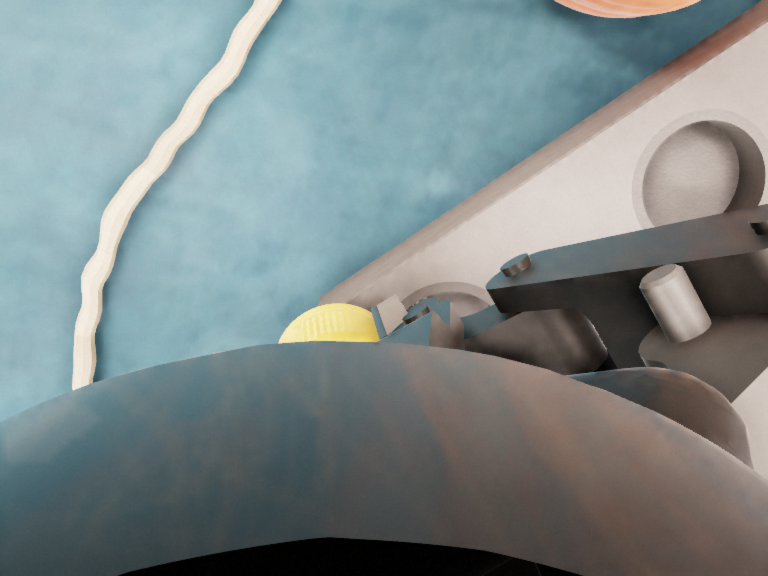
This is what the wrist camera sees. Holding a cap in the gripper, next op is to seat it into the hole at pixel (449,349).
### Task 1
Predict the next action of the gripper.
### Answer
Swing the cap's tail end 3 degrees left, pivoting on its leading end. Move the cap 27.3 mm right and 6.1 mm farther from the camera. Then slide it straight in.
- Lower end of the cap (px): (337, 362)
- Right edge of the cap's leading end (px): (397, 349)
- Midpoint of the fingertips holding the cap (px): (342, 385)
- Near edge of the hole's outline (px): (439, 292)
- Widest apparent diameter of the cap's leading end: 124 px
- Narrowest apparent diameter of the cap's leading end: 115 px
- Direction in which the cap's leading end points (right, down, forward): [-0.12, -0.26, 0.96]
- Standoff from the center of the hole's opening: 9.6 mm
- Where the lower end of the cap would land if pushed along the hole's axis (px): (337, 348)
